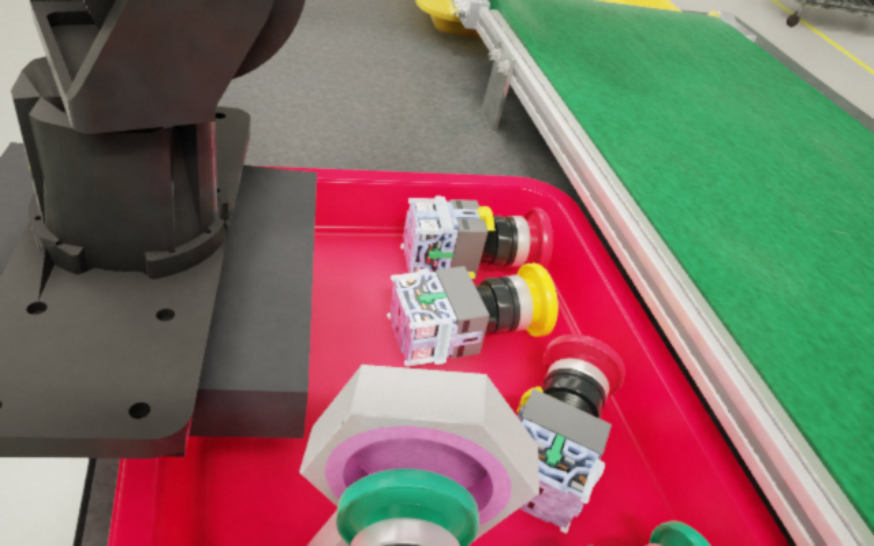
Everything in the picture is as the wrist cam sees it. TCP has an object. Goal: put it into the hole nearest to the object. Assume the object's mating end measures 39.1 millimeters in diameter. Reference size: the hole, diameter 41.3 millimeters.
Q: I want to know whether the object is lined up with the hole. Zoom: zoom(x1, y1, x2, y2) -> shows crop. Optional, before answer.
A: zoom(260, 266, 540, 546)
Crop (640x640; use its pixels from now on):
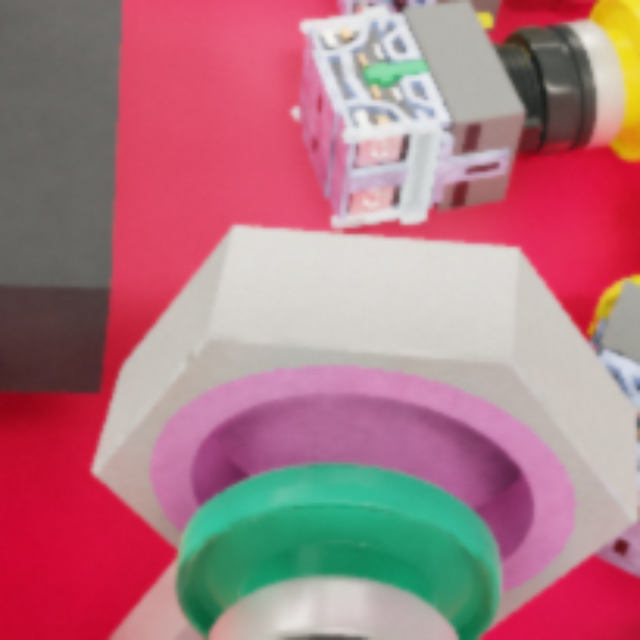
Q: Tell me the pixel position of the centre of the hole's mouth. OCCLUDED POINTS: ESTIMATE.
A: (361,499)
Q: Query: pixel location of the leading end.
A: (341,539)
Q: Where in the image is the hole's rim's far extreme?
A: (348,588)
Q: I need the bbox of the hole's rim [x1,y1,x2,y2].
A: [191, 393, 533, 591]
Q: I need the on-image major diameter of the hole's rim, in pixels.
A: 345 px
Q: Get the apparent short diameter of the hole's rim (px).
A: 193 px
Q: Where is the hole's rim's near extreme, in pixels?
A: (376,395)
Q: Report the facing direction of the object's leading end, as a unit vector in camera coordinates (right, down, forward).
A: [0.02, -0.62, 0.79]
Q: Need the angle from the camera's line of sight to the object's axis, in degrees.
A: 57.2 degrees
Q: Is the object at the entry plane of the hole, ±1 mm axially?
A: Yes
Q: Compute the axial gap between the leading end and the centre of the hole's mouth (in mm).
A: 0.8 mm
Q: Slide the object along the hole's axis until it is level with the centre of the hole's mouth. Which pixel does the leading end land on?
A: (341,533)
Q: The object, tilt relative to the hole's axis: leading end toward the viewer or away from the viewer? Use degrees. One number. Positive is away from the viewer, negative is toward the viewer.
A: 2.1
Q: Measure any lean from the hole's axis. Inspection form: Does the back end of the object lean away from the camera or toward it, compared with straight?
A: The back end leans 2.1° toward the camera.
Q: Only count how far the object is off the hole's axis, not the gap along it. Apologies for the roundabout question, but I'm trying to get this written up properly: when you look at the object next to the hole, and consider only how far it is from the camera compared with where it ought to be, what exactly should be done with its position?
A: Move it closer to the camera
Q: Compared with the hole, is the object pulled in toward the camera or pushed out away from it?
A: Pushed out
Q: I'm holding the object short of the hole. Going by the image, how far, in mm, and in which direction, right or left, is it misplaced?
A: 1.8 mm, left
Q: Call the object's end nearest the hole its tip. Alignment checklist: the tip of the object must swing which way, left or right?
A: right
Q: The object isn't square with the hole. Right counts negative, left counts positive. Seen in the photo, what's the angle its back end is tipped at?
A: -4.4°
